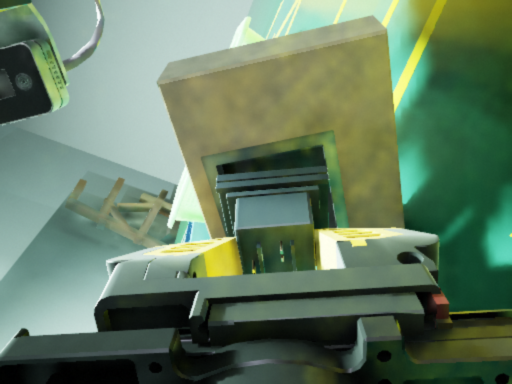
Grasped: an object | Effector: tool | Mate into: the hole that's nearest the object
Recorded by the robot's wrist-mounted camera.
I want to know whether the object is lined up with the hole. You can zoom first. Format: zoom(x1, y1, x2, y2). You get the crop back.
zoom(170, 100, 420, 350)
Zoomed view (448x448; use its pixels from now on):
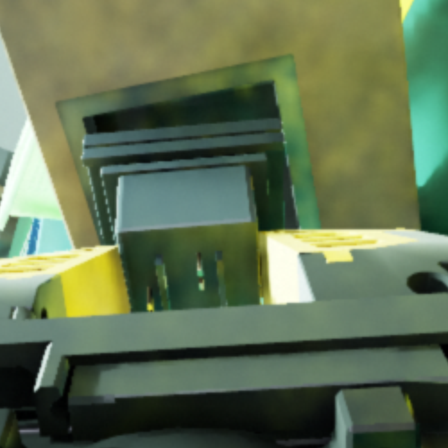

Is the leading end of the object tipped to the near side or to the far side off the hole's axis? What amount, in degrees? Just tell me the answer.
Near side, 9.2°

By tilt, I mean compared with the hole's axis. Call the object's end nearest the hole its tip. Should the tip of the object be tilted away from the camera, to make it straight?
Yes

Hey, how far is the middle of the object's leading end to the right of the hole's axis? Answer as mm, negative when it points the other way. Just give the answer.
-1.9

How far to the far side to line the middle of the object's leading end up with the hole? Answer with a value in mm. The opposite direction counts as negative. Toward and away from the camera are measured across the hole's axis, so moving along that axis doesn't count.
1.0

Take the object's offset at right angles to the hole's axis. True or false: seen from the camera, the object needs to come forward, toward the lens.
False

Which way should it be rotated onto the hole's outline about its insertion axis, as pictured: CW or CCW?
CCW

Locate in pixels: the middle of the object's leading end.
(190, 201)

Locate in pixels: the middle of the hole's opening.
(197, 183)

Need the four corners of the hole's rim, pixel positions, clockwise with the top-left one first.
(81, 117), (274, 79), (303, 244), (130, 274)

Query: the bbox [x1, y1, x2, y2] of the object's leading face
[83, 116, 283, 273]

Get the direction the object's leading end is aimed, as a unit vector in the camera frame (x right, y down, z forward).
[0.01, -0.64, 0.77]

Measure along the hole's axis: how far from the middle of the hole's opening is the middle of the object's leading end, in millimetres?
9.3 mm

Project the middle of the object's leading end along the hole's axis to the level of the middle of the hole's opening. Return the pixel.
(189, 180)

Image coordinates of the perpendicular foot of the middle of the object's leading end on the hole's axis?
(198, 204)
